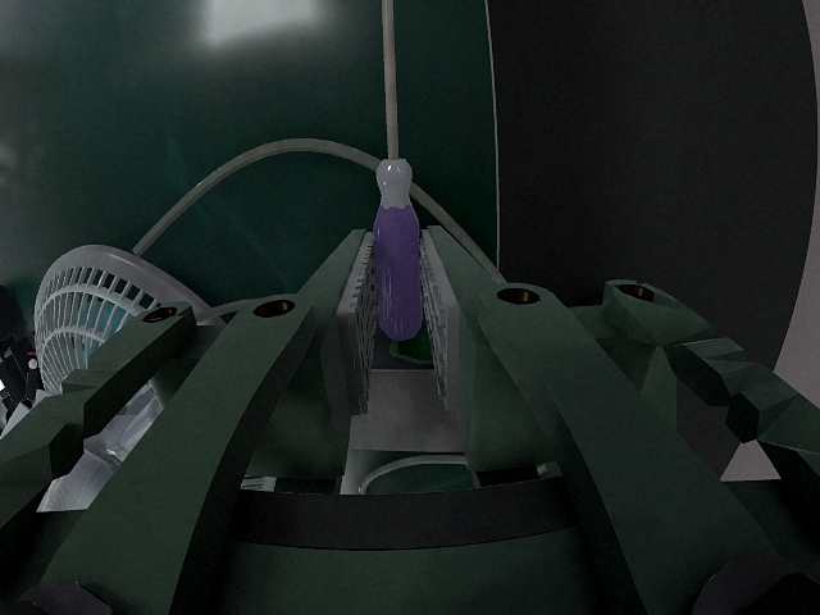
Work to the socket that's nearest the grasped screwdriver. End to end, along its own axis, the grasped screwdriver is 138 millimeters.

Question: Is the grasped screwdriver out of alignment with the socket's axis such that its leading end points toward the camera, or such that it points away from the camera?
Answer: Away

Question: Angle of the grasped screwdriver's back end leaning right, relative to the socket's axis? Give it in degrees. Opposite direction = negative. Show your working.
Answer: Leading end at (401, 333)
50 mm back along its center line: (395, 197)
If it were straight, that would be at (393, 195)
The difference has a component of 2.4 px right
At about 3.12 px/mm, that's 2.4 / 3.12 = 0.8 mm
Its back end leans asin(0.8 / 50) = 1° that way, so its leading end points left
Final answer: 1

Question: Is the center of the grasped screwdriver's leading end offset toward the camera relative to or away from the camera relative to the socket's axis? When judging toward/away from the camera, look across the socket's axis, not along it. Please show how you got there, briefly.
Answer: Leading end at (401, 333), socket at (425, 344)
Gap along the axis ≈ 0.8 mm
Pushed straight in, it lands at (401, 335)
Its miss has a component of 10.9 px away from the camera
Scale that way ≈ 1.27 px/mm
Offset = 10.9 / 1.27 = 8.6 mm
Final answer: Away

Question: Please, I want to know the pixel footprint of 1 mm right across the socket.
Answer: 2.9

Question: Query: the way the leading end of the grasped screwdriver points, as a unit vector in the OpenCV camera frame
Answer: [0.03, 0.88, 0.48]

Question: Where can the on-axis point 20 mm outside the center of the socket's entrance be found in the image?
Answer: (423, 290)

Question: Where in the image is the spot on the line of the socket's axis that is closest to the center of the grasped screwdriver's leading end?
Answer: (425, 342)
